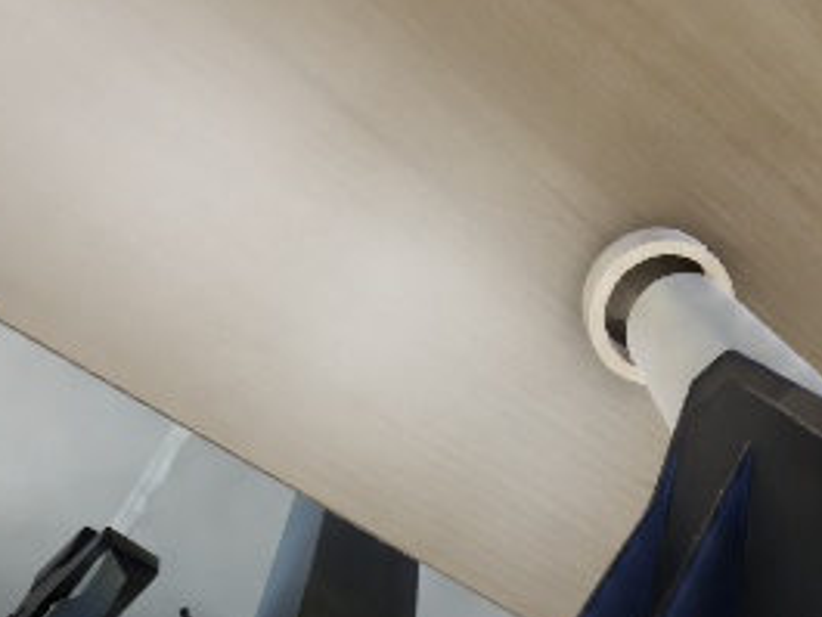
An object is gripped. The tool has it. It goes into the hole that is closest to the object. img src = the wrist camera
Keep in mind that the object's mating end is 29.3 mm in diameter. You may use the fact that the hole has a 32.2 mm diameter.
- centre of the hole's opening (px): [664, 313]
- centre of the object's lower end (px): [681, 327]
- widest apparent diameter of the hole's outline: 123 px
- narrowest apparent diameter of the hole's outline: 109 px
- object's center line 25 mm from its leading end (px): [706, 360]
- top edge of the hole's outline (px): [663, 254]
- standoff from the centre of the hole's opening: 1.15 cm
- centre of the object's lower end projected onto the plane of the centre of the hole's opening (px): [671, 313]
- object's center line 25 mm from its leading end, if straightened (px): [708, 364]
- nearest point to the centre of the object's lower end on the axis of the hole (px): [674, 327]
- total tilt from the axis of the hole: 3 degrees
